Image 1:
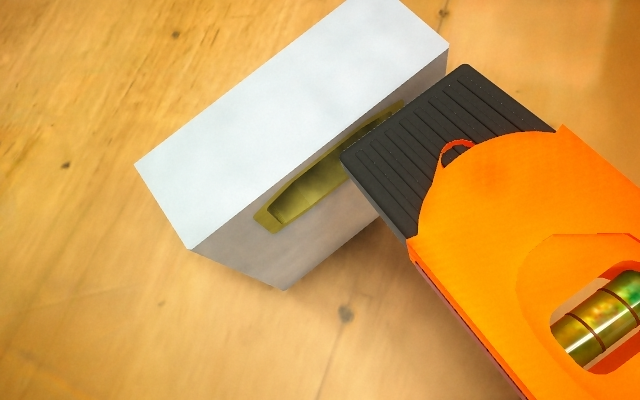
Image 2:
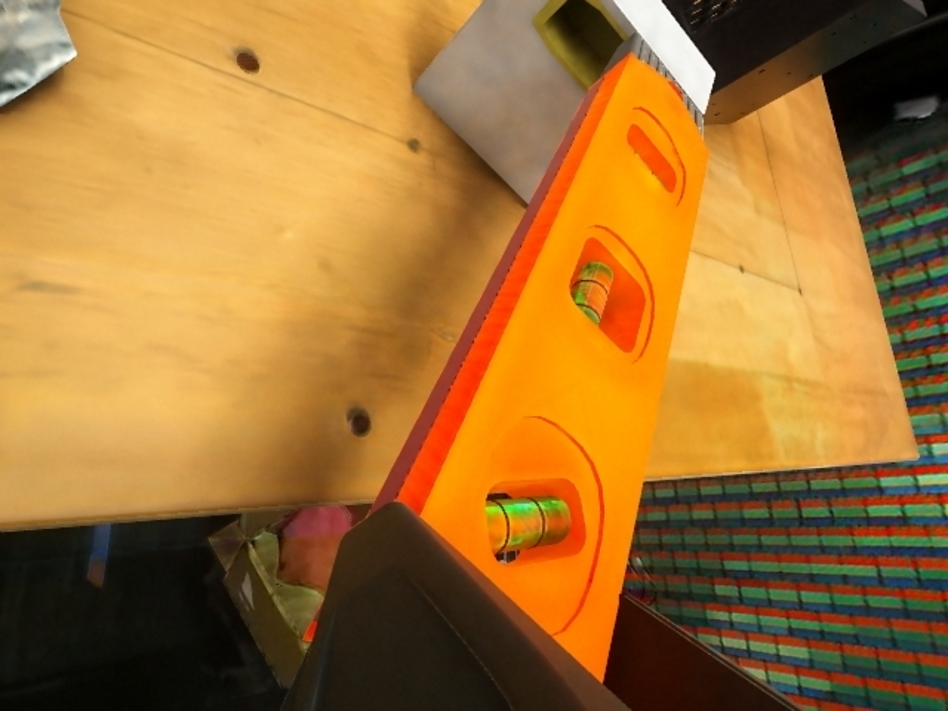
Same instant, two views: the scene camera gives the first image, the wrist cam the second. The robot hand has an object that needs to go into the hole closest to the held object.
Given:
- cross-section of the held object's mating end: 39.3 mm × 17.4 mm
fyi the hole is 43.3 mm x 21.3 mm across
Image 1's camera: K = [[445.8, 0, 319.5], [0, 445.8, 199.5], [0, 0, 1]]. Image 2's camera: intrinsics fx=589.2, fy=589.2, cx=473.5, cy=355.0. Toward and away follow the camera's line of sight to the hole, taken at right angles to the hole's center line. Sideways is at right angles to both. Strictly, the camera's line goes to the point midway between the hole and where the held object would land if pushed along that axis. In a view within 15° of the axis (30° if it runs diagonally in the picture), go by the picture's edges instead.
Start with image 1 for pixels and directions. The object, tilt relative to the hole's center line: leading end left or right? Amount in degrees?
1° right

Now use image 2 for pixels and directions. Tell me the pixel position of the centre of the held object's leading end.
(661, 82)

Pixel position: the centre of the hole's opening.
(598, 56)

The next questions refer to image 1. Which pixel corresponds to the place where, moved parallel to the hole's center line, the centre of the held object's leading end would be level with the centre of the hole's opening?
(386, 100)

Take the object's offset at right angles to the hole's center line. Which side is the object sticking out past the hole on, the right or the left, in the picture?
right

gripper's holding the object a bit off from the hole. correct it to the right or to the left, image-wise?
to the left

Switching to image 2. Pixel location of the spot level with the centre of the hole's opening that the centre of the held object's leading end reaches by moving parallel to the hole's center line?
(664, 74)

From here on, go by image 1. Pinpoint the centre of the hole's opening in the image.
(333, 170)

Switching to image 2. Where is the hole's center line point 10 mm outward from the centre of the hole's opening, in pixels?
(591, 70)

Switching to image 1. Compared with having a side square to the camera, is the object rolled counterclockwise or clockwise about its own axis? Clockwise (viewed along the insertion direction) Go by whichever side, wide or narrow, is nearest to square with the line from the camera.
clockwise

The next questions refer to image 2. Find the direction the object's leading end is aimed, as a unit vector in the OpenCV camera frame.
[0.35, -0.71, 0.61]

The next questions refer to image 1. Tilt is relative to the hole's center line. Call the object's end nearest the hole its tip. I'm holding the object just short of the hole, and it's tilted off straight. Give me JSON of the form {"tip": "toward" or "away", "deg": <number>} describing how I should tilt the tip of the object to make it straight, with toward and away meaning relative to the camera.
{"tip": "toward", "deg": 4}

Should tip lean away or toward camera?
toward

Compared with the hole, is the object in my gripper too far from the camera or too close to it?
It's too close to the camera.

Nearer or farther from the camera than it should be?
nearer

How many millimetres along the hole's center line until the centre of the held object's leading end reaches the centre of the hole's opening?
6.0 mm

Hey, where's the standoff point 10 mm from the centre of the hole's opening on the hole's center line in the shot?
(355, 195)

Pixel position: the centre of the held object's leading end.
(401, 115)

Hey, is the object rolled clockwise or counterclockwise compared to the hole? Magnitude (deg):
0°

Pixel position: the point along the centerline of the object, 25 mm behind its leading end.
(470, 186)
